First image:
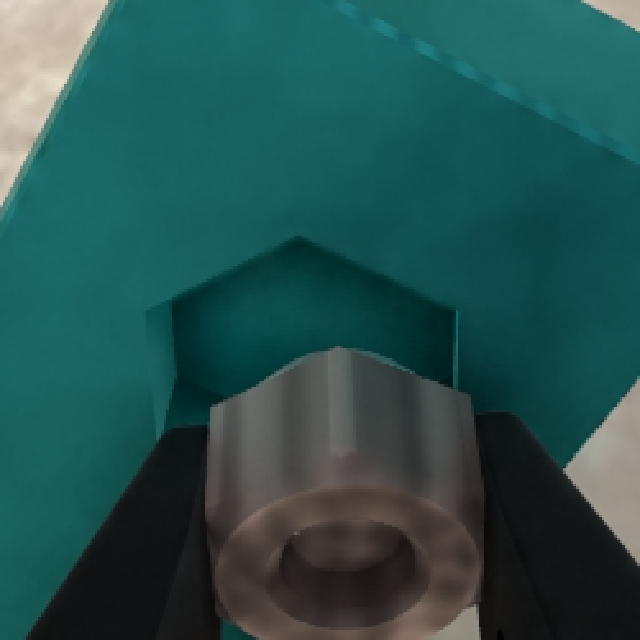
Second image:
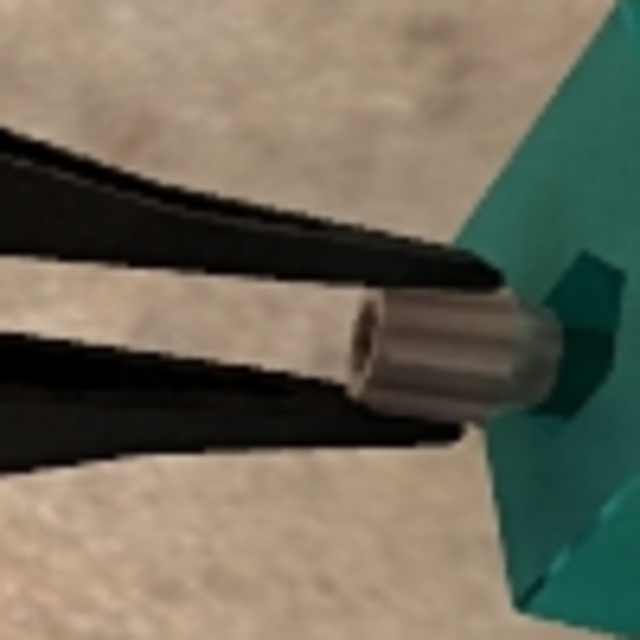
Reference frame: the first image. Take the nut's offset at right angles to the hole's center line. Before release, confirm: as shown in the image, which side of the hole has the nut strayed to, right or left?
Right
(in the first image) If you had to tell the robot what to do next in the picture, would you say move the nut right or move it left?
I'd say move it left.
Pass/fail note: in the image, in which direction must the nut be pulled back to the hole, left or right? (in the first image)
Left
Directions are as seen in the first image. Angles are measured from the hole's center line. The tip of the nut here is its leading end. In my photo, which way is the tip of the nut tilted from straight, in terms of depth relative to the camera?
Toward the camera
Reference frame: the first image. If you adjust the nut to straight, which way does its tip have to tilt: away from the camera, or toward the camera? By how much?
Away from the camera, 4 degrees
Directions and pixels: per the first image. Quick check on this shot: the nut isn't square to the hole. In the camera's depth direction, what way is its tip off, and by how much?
Toward the camera, 4°
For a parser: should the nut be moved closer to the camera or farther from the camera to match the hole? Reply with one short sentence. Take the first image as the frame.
It should be moved closer to the camera.
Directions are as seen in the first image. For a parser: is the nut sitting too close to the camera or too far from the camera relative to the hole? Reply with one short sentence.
It is too far from the camera.
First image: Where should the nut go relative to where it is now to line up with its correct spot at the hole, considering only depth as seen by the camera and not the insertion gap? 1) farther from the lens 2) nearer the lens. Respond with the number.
2
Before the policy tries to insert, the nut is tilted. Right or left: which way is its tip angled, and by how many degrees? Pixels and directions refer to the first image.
Left, 6 degrees
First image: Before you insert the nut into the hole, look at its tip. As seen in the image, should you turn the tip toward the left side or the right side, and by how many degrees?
The right side, 6 degrees
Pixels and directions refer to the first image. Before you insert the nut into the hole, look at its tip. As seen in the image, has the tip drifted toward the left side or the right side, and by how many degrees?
The left side, 6 degrees
